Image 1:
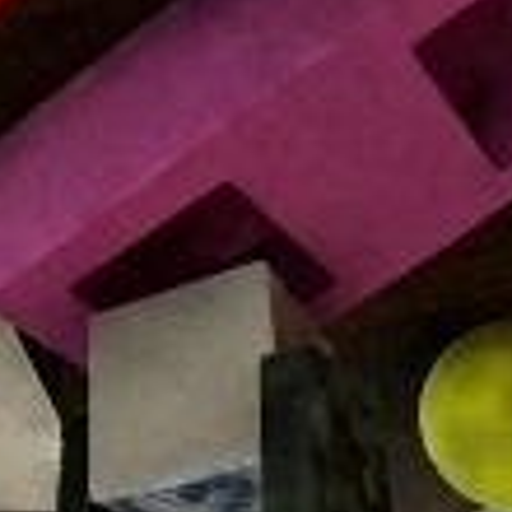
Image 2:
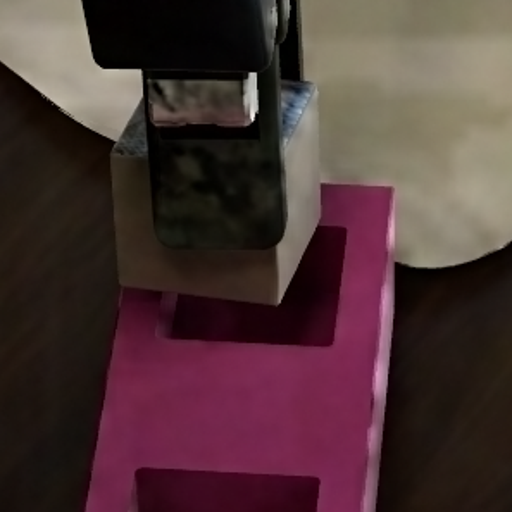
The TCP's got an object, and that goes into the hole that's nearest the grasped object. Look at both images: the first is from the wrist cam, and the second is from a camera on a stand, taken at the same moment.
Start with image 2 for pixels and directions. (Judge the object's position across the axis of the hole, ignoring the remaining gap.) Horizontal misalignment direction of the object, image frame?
left
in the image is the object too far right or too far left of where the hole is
too far left
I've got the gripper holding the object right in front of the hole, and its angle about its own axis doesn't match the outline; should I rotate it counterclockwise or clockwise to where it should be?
Rotate it 10° counterclockwise.
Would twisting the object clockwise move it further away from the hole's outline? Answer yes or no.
Yes
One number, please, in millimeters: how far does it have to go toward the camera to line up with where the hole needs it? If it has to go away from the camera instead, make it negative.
+4.2 mm
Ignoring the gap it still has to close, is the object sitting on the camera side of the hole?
No
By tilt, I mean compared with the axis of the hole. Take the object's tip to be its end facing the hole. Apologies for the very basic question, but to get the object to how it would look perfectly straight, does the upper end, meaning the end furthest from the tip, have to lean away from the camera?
No
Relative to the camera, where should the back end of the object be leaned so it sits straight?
Toward the camera
